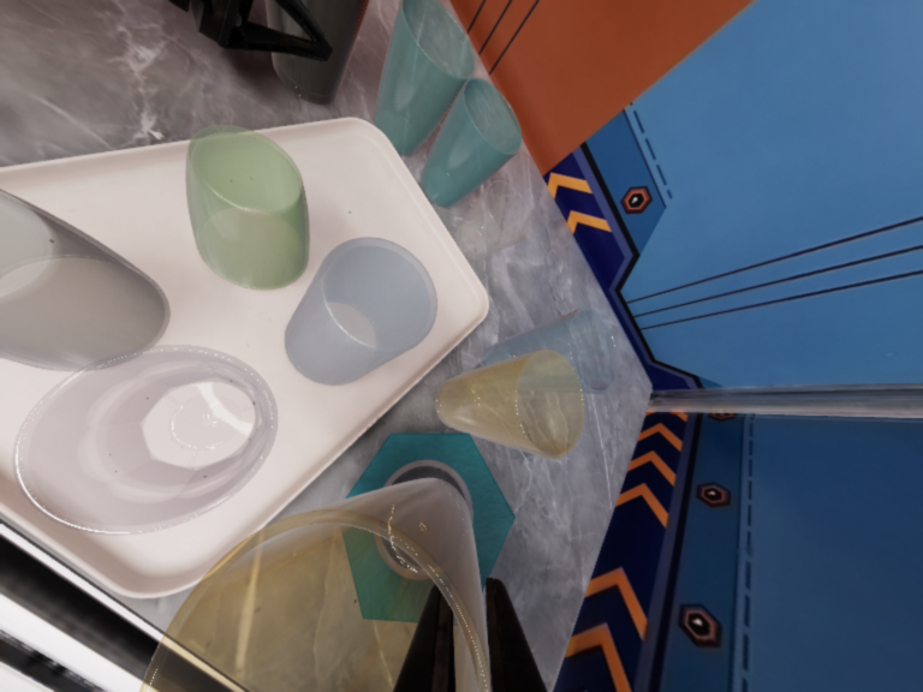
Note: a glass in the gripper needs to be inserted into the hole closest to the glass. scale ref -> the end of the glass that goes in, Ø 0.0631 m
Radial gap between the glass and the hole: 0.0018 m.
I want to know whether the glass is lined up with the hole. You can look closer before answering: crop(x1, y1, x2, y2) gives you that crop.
crop(190, 272, 610, 692)
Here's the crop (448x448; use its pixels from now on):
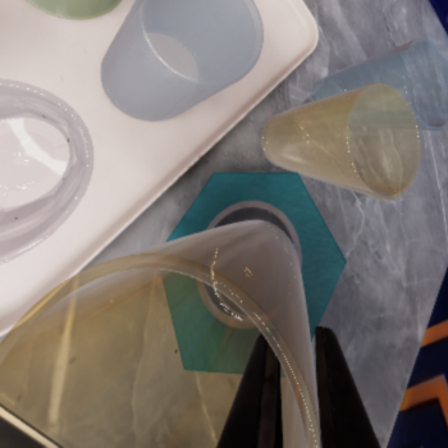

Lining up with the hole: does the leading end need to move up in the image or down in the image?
up

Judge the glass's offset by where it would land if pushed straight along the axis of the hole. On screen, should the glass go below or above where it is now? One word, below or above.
above

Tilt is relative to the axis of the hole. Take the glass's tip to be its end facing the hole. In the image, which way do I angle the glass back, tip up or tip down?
Tip down

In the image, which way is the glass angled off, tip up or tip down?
Tip up

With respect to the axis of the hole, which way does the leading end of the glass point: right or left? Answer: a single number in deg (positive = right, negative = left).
-1
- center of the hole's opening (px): (247, 258)
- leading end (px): (254, 268)
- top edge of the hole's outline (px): (251, 207)
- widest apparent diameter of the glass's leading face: 103 px
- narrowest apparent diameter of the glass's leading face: 88 px
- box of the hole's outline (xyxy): [201, 207, 294, 318]
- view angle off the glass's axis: 19 degrees
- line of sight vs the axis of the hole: 13 degrees
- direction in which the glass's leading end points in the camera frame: [0.09, 0.30, 0.95]

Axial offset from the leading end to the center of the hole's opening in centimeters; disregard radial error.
Hard to tell when looking along the axis: roughly 0.1 to 2.6 cm. A look from the side would settle it.
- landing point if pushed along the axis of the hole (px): (257, 267)
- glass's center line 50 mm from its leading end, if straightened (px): (234, 274)
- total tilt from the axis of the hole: 13 degrees
